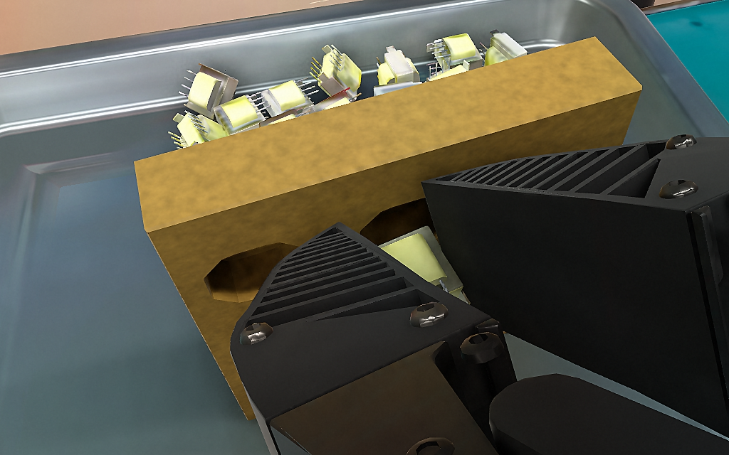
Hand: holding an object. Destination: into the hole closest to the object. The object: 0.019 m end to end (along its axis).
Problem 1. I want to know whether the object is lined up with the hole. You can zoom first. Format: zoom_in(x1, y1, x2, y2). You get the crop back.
zoom_in(260, 120, 510, 370)
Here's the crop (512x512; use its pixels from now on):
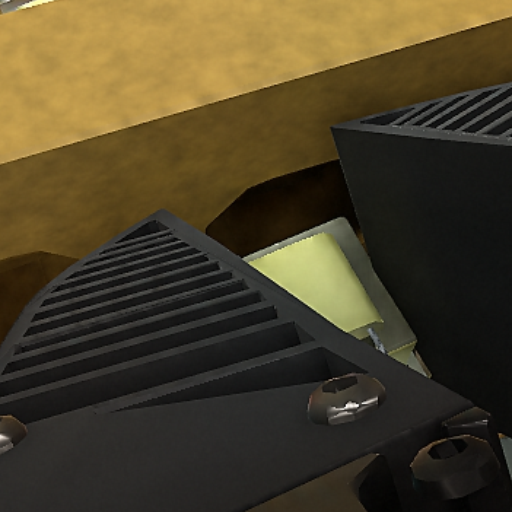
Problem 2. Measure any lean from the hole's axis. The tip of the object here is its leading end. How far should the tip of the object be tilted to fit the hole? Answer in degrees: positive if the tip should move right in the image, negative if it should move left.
+4°
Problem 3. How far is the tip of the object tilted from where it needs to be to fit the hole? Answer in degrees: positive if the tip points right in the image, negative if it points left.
-4°
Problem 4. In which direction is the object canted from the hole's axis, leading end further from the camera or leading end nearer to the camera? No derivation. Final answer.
Nearer
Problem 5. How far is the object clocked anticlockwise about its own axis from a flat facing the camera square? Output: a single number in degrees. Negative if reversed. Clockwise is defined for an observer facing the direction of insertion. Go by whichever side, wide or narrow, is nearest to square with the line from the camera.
-15
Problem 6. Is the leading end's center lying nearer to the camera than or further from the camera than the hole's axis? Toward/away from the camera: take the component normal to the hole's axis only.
Nearer
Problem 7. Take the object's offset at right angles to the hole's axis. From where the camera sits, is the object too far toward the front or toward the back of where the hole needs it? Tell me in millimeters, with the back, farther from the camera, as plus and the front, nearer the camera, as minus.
-4.3 mm
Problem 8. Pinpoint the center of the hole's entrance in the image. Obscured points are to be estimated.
(303, 221)
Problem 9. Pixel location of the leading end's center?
(260, 262)
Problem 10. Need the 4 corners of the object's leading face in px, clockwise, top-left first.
(178, 282), (344, 212), (337, 244), (178, 312)
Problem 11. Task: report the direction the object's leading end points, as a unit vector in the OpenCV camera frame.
[-0.43, -0.80, 0.42]
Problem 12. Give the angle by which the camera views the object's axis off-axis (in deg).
68 degrees
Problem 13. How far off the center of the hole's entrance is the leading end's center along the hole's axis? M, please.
0.0053 m
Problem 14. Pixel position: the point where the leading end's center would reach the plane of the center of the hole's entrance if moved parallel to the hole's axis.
(242, 222)
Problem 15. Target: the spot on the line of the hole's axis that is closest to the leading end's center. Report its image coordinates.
(323, 261)
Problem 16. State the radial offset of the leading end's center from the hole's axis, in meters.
0.0070 m
